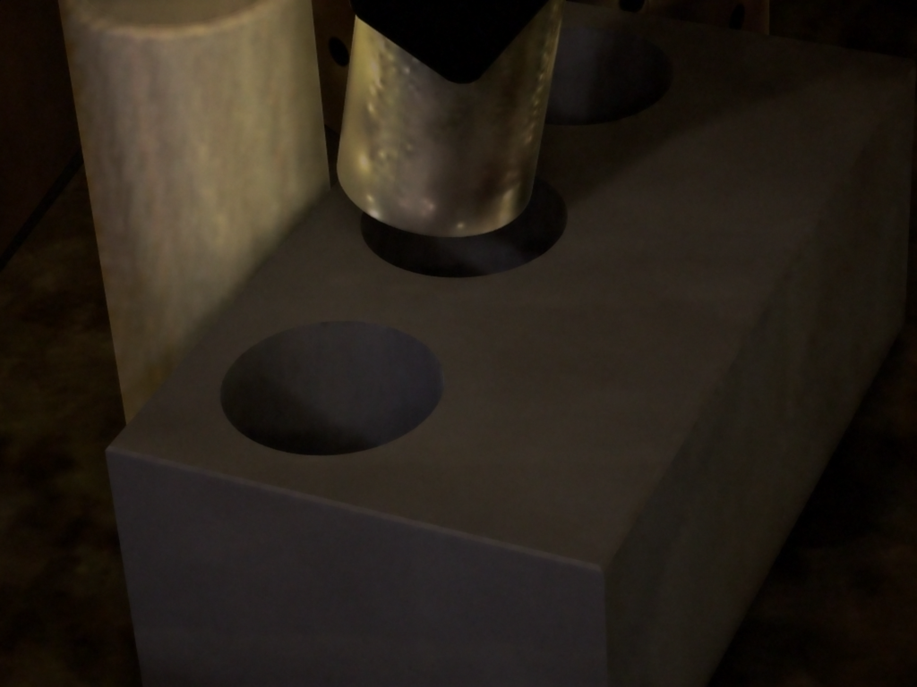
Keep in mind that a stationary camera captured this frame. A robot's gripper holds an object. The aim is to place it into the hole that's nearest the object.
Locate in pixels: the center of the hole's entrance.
(463, 218)
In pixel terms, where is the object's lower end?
(434, 181)
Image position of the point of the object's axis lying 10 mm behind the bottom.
(442, 126)
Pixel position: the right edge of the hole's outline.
(568, 211)
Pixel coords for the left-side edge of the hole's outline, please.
(359, 225)
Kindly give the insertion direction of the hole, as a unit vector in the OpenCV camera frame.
[0.05, 0.81, 0.58]
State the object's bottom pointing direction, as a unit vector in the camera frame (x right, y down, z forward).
[-0.13, 0.78, 0.61]
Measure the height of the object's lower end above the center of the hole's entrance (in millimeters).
7.0
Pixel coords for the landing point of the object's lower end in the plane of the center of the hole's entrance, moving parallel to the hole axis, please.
(436, 219)
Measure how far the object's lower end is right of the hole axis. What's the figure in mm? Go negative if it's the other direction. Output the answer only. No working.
-4.1
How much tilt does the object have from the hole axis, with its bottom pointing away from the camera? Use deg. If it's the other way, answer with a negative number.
+3
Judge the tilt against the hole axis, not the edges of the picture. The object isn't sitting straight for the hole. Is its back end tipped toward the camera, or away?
Toward
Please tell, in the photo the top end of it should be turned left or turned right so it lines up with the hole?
left
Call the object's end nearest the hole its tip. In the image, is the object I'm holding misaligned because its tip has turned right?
No
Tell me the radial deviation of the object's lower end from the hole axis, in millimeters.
4.1
